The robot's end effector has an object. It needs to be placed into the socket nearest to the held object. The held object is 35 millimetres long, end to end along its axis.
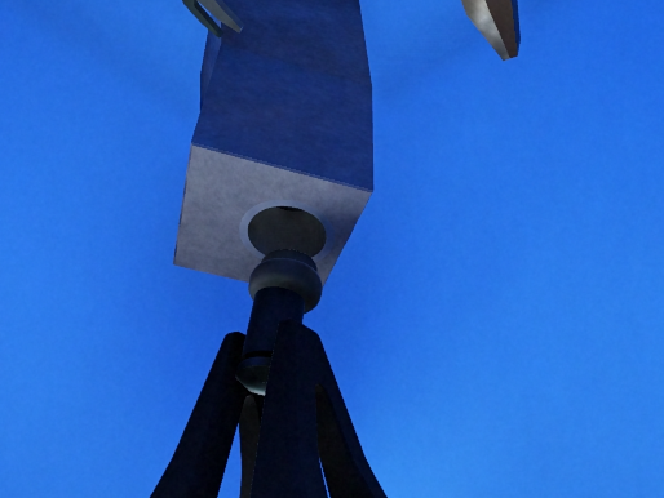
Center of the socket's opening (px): x=286, y=235
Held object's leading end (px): x=289, y=264
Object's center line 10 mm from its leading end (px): x=285, y=294
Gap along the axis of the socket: 8.6 mm
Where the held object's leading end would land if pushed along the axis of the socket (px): x=291, y=241
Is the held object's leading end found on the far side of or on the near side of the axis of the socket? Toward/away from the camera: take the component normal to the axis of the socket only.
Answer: Far side
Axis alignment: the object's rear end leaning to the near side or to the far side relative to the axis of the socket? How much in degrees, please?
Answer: 0 deg
